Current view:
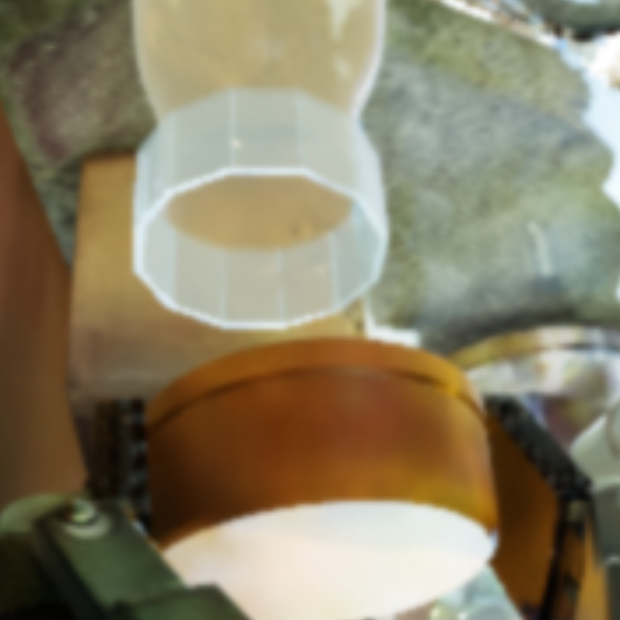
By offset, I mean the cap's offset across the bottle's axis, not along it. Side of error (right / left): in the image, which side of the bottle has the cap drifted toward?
Right
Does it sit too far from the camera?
No.
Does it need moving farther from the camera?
Yes.
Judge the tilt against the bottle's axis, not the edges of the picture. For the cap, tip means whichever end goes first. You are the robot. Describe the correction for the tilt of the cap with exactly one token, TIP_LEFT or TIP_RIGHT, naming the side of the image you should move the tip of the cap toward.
TIP_RIGHT
